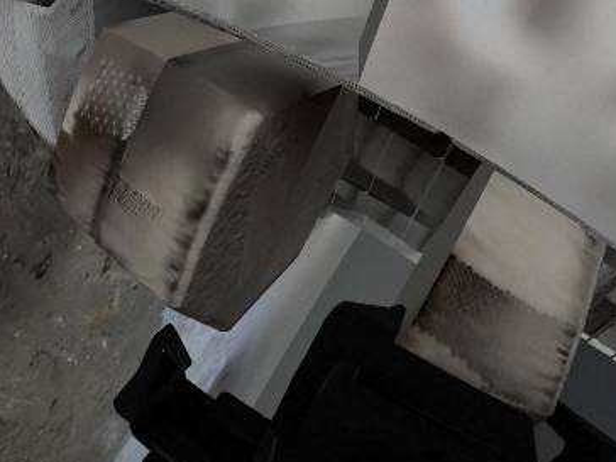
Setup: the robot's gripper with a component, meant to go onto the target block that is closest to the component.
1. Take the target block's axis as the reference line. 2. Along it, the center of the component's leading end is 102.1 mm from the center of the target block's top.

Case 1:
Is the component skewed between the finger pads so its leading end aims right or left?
Left

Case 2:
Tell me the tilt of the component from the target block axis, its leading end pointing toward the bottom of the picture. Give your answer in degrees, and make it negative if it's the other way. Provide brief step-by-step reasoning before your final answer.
Leading end at (411, 284)
50 mm back along its center line: (476, 322)
If it were straight, that would be at (477, 322)
The difference has a component of 0.9 px toward the bottom of the picture
At about 1.52 px/mm, that's 0.9 / 1.52 = 0.6 mm
Its tail end leans asin(0.6 / 50) = 1° that way, so its leading end points toward the top of the picture
Final answer: -1

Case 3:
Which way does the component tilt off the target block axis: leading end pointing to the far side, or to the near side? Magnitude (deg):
Near side, 1°
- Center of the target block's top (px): (285, 211)
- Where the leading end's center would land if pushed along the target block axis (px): (281, 205)
